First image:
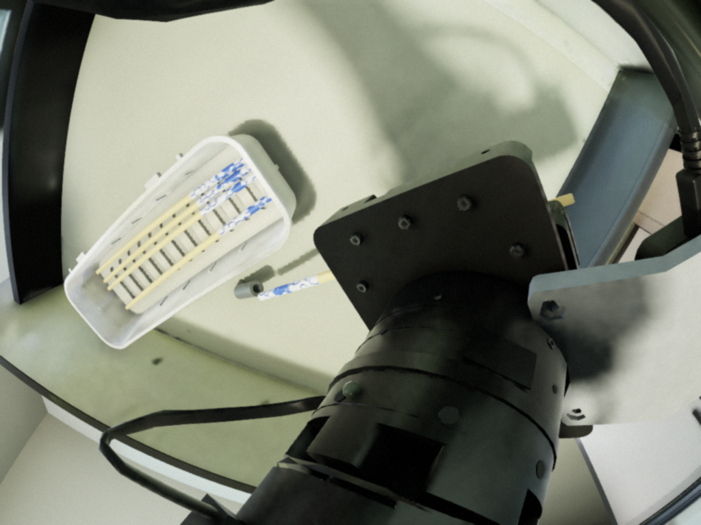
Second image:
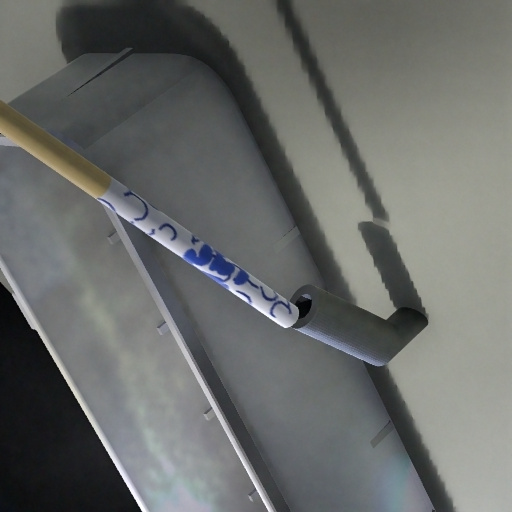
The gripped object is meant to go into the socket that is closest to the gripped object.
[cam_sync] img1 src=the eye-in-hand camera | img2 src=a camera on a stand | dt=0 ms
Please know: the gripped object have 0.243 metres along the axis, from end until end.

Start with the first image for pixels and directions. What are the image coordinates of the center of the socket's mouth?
[256, 288]
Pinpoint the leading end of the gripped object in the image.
[260, 296]
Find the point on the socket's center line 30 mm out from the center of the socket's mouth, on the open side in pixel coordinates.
[273, 285]
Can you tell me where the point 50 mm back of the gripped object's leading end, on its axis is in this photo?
[297, 285]
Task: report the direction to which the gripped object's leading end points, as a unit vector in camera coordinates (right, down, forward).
[-0.74, 0.25, 0.62]
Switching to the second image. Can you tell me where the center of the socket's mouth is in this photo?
[302, 306]
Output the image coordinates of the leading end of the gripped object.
[291, 318]
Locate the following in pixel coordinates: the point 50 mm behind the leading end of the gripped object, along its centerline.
[168, 233]
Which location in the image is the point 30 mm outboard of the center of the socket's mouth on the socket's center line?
[226, 270]
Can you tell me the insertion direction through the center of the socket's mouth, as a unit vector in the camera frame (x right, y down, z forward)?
[0.74, 0.35, 0.58]
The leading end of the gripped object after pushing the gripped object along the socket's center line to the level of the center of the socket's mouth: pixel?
[308, 326]
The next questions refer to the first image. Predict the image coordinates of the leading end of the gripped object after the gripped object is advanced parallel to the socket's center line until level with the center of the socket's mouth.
[257, 297]
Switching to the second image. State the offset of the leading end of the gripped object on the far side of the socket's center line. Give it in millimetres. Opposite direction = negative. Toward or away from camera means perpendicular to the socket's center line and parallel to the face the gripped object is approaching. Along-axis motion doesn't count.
-6.5
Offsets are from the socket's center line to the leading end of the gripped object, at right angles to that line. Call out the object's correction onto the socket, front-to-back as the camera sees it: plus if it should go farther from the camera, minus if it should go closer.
+6.5 mm
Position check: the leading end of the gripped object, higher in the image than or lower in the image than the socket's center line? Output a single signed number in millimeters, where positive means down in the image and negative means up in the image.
4.5
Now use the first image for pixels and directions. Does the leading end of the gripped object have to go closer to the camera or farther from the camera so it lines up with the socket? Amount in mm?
farther, 1.4 mm
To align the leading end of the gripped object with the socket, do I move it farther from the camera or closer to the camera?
farther
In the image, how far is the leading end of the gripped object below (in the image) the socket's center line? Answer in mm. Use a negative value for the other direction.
7.8
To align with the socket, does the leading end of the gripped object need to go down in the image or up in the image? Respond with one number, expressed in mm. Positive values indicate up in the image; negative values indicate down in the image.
7.8
